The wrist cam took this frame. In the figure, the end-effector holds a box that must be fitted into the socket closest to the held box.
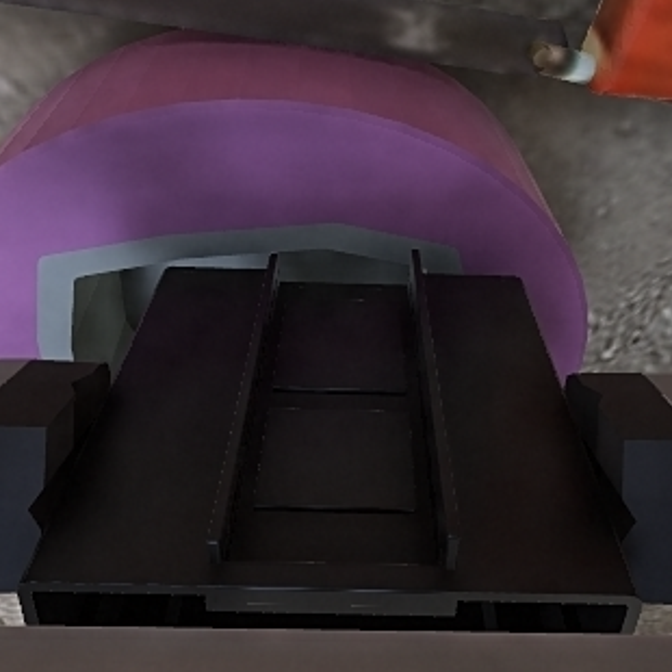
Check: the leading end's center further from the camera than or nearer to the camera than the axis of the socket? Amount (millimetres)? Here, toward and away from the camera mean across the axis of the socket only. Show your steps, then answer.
Leading end at (339, 404), socket at (261, 383)
Gap along the axis ≈ 8.3 mm
Pushed straight in, it lands at (338, 364)
Its miss has a component of 17.6 px nearer to the camera
Scale that way ≈ 3.07 px/mm
Offset = 17.6 / 3.07 = 5.7 mm
So: 5.7 mm nearer

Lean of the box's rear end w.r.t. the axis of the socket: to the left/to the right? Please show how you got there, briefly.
Leading end at (339, 404)
30 mm back along its center line: (332, 595)
If it were straight, that would be at (347, 608)
The difference has a component of 15.5 px to the left
At about 6.82 px/mm, that's 15.5 / 6.82 = 2.3 mm
Its rear end leans asin(2.3 / 30) = 4° that way, so its leading end points to the right
So: left

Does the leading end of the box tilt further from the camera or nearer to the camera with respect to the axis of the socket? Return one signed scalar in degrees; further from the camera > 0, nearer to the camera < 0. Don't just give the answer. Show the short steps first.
If it were straight, the box would be seen about 59° from end-on
It's seen about 52° from end-on
Its rear end leans 59 - 52 = 7° nearer to the camera, so its leading end points further from the camera
So: 7
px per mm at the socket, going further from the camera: 3.0
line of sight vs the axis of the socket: 57°
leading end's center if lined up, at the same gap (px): (258, 424)
